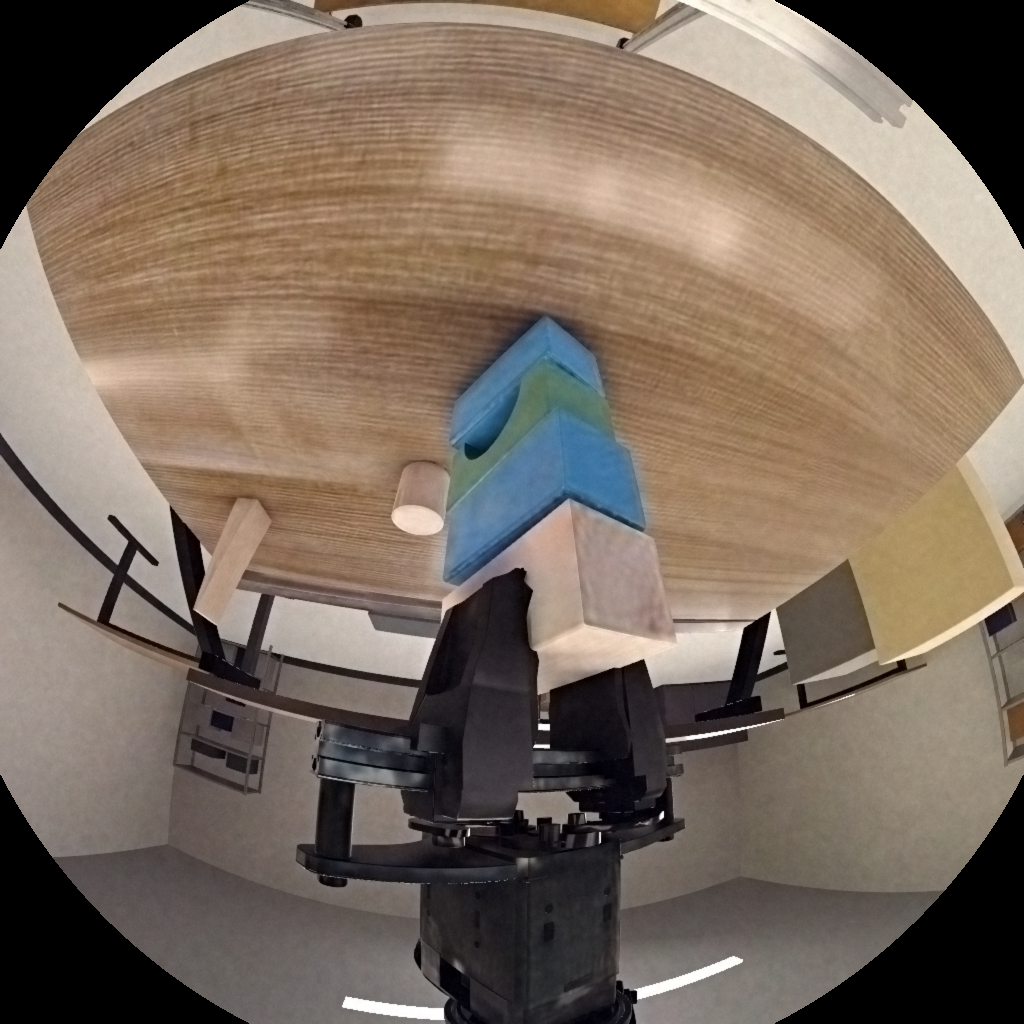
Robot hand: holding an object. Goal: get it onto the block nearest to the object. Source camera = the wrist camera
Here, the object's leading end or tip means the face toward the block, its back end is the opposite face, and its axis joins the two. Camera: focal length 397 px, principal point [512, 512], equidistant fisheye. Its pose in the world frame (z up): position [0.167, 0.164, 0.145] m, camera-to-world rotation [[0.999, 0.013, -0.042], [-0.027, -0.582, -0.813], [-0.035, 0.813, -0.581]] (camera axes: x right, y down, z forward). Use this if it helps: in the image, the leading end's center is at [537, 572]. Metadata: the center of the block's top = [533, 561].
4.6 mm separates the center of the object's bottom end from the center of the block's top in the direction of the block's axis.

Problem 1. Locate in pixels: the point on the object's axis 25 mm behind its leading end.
[541, 658]

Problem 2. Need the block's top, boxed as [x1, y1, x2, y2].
[440, 487, 649, 604]

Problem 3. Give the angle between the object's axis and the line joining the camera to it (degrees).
60°

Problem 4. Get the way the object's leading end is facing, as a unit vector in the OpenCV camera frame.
[-0.01, -0.78, 0.62]

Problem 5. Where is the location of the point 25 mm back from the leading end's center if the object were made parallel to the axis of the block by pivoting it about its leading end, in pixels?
[537, 659]

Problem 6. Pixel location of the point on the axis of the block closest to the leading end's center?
[533, 575]

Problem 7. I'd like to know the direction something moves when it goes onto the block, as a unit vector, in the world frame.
[0.00, 0.00, -1.00]

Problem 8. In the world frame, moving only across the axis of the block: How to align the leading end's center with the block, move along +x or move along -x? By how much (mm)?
-x, 1.2 mm

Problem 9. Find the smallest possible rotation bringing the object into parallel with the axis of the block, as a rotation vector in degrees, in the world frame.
[3, -3, 0]

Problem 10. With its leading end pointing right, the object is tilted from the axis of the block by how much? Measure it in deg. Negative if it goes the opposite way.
-3

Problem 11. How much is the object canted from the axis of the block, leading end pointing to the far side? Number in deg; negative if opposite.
3

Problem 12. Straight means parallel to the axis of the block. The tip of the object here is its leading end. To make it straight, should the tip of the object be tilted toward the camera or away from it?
The tip should be tilted 3° toward the camera.

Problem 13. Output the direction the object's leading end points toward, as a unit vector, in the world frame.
[-0.05, -0.05, -1.00]

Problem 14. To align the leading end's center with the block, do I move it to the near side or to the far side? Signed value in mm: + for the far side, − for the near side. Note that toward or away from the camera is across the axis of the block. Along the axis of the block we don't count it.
1.6

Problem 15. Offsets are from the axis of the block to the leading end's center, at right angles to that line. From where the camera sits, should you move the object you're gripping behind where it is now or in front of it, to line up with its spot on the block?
Behind
